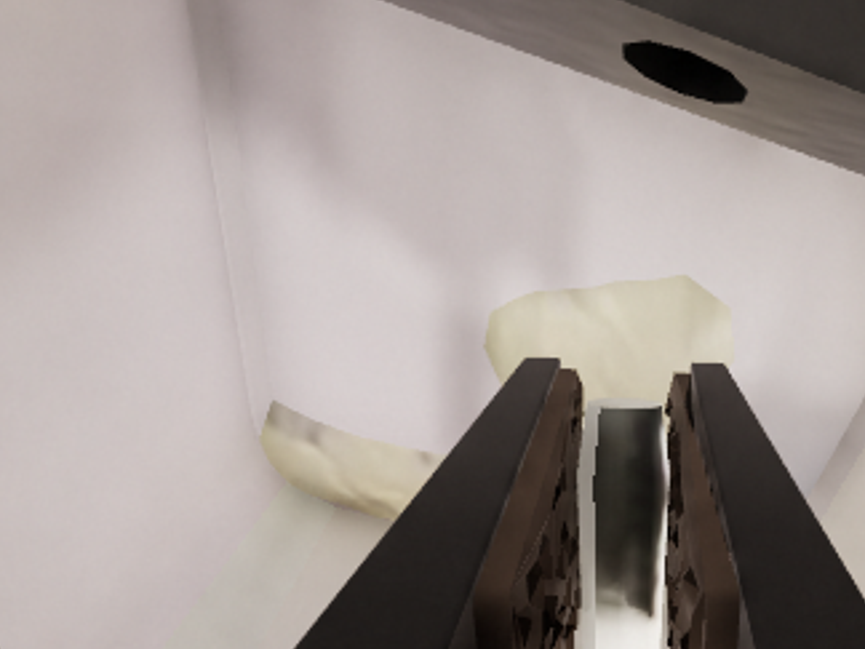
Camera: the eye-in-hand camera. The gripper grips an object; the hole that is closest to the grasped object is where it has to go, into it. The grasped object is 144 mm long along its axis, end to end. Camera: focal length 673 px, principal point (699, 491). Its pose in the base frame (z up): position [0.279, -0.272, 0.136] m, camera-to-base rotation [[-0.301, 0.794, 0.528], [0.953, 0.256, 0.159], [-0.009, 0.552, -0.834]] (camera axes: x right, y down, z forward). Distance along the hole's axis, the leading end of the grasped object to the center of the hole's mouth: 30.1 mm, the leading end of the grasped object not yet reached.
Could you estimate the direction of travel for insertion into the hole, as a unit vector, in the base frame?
[-0.95, 0.00, -0.32]
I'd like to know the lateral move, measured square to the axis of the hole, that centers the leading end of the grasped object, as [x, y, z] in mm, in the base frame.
[-0.6, -2.5, 1.8]
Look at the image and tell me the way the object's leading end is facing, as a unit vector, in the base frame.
[-0.92, -0.25, -0.32]
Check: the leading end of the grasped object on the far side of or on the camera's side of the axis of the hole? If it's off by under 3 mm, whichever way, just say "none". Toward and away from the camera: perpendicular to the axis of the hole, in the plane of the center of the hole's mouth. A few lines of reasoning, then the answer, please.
Leading end at (624, 402), hole at (685, 74)
Gap along the axis ≈ 30.1 mm
Pushed straight in, it lands at (709, 91)
Its miss has a component of 6.5 px away from the camera
Scale that way ≈ 3.52 px/mm
Offset = 6.5 / 3.52 = 1.8 mm
Answer: none
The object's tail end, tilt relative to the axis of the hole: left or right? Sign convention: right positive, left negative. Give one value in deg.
14
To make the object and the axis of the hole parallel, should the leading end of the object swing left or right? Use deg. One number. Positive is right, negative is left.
14
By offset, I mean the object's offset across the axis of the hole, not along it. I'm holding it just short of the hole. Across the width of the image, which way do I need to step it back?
To the left.
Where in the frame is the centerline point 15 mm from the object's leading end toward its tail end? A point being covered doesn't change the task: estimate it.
(622, 540)
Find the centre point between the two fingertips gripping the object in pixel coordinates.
(626, 465)
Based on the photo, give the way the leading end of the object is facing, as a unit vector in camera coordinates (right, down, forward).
[0.04, -0.96, -0.26]
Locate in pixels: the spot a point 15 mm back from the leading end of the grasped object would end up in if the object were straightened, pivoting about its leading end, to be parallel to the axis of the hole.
(588, 535)
